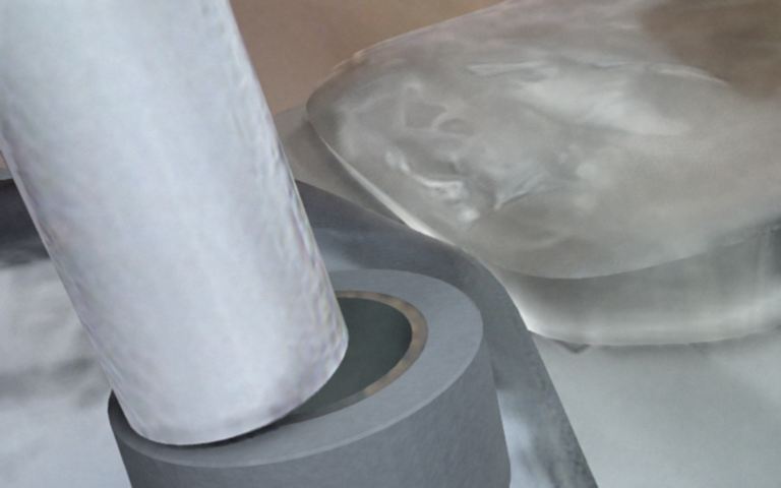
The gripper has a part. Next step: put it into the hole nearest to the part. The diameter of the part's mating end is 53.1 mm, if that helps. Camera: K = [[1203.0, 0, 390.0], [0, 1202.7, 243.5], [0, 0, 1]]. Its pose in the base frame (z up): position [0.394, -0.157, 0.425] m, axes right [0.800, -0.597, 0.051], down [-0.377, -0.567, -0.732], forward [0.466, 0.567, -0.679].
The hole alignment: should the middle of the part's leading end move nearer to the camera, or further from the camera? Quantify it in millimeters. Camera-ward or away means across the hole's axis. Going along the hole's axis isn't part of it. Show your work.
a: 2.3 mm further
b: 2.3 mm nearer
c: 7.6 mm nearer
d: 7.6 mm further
Leading end at (238, 372), hole at (294, 353)
Gap along the axis ≈ 3.1 mm
Pushed straight in, it lands at (241, 384)
Its miss has a component of 15.0 px nearer to the camera
Scale that way ≈ 1.98 px/mm
Offset = 15.0 / 1.98 = 7.6 mm
Final answer: d
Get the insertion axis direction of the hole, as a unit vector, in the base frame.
[0.00, -0.41, -0.91]
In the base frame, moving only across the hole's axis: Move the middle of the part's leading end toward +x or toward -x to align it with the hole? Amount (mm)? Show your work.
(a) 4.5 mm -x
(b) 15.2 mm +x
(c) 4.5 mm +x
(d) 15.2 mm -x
Move to the right ≈ 13.4 mm, along [0.92, -0.35, 0.16]
Move further from the camera ≈ 7.6 mm, along [0.38, 0.84, -0.38]
x: 13.4 × 0.92 + 7.6 × 0.38 = 15.2 mm
Final answer: b
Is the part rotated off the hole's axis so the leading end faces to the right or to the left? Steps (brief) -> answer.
Leading end at (238, 372)
50 mm back along its center line: (157, 177)
If it were straight, that would be at (178, 166)
The difference has a component of 23.0 px to the left
At about 4.88 px/mm, that's 23.0 / 4.88 = 4.7 mm
Its tail end leans asin(4.7 / 50) = 5° that way, so its leading end points to the right
Final answer: right
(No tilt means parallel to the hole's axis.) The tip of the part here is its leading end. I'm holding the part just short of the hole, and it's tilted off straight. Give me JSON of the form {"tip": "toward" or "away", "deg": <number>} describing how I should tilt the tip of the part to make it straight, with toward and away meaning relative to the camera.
{"tip": "toward", "deg": 3}
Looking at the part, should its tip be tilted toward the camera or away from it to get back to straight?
toward
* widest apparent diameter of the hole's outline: 241 px
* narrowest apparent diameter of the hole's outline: 108 px
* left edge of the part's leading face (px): (125, 414)
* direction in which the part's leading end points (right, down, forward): [0.28, 0.85, 0.44]
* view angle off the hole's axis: 63°
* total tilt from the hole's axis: 6°
